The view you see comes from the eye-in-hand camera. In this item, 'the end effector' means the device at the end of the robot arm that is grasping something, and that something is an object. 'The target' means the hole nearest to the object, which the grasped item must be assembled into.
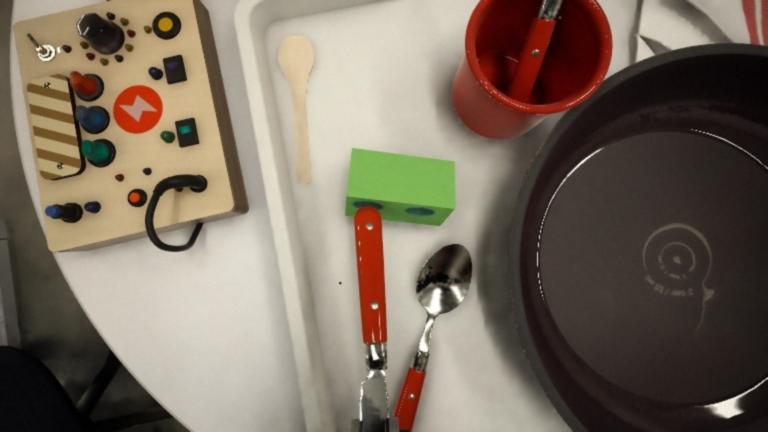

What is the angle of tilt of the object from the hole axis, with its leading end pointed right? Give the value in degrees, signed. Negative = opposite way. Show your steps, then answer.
Leading end at (366, 206)
50 mm back along its center line: (371, 278)
If it were straight, that would be at (360, 279)
The difference has a component of 11.0 px right
At about 1.59 px/mm, that's 11.0 / 1.59 = 6.9 mm
Its rear end leans asin(6.9 / 50) = 8° that way, so its leading end points left
Final answer: -8
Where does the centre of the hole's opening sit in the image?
(368, 205)
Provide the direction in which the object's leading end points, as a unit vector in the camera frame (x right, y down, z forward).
[-0.07, -0.92, 0.39]
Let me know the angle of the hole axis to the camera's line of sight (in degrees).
66°
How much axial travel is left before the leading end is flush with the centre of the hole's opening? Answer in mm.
2.5 mm
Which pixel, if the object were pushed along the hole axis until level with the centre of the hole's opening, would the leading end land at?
(367, 203)
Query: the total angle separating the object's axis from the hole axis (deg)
8°
